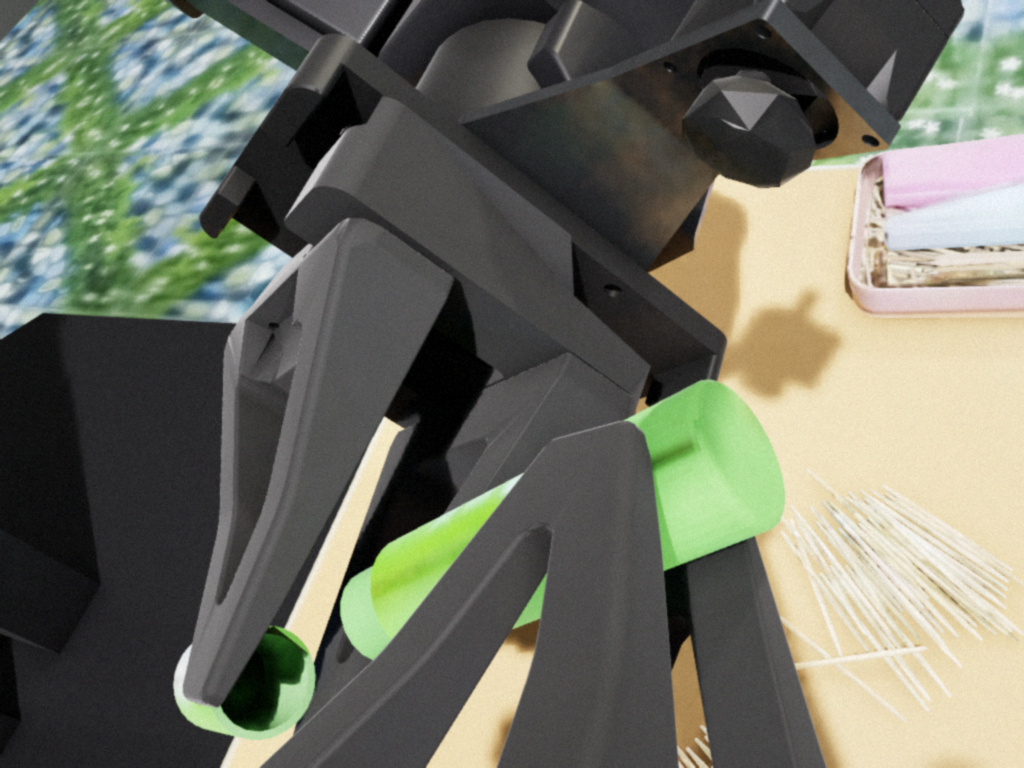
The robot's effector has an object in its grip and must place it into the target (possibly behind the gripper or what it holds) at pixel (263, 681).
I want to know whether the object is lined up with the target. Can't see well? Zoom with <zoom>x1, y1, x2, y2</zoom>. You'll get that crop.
<zoom>150, 408, 510, 768</zoom>
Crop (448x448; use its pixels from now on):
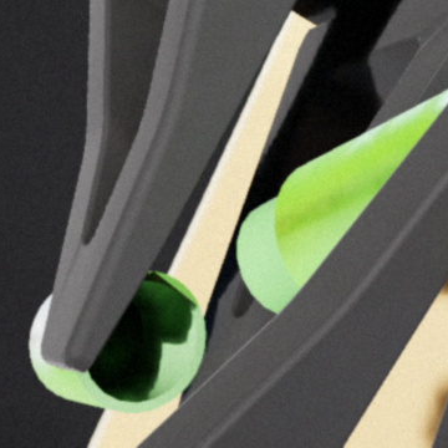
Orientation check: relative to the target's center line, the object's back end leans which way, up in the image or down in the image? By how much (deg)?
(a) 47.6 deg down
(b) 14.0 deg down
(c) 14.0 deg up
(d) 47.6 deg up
c
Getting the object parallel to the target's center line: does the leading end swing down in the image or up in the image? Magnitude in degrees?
Up, 14.0 deg
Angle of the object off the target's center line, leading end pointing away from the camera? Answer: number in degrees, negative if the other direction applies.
-13.1
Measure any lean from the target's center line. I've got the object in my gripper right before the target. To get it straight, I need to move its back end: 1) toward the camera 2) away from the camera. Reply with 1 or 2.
1
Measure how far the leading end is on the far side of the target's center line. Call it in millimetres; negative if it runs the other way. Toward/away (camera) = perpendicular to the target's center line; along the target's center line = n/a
9
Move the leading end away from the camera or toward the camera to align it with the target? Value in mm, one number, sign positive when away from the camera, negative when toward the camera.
-9
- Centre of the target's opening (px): (141, 340)
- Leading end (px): (283, 258)
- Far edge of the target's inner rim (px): (196, 338)
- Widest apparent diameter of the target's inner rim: 124 px
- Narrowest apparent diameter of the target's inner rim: 108 px
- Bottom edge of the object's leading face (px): (291, 316)
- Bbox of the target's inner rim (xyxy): [82, 280, 196, 402]
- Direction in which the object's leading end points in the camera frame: [-0.71, 0.43, 0.56]
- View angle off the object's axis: 41.4 deg
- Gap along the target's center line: 26 mm
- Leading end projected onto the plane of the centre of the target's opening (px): (208, 264)
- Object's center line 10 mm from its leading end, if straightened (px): (319, 255)
